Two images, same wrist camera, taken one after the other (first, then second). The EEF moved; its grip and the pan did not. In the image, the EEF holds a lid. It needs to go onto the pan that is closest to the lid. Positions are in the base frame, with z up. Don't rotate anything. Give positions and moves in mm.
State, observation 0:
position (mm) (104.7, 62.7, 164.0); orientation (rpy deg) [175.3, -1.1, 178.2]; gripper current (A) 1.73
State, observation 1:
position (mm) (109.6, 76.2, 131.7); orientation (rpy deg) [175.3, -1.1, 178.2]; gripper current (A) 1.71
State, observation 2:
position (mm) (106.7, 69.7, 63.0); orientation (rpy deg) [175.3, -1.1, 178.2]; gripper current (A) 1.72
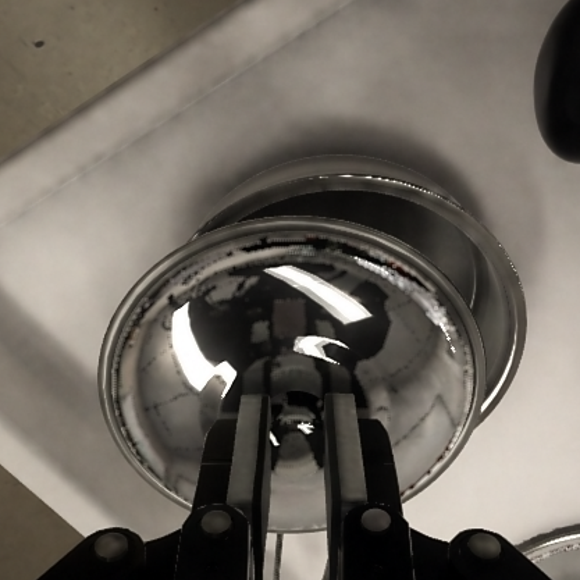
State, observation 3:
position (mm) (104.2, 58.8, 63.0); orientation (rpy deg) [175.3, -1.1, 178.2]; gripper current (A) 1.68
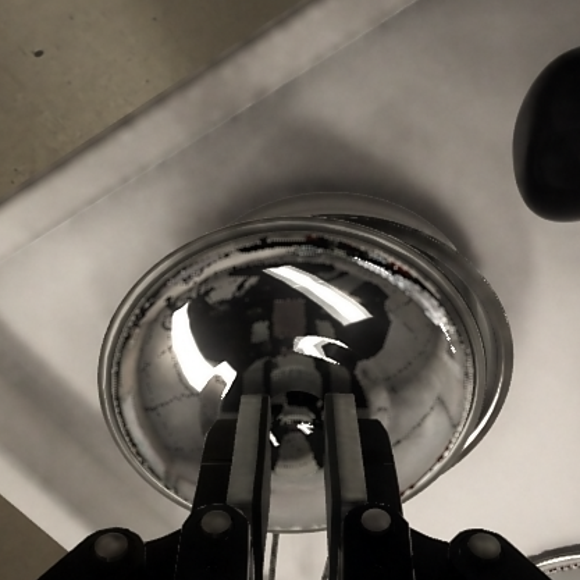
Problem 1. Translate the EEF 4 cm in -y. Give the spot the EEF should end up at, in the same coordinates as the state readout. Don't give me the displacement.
(104.2, 18.8, 63.0)
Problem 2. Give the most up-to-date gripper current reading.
1.68 A
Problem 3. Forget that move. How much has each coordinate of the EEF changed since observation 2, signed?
(-2.5, -10.9, 0.0)
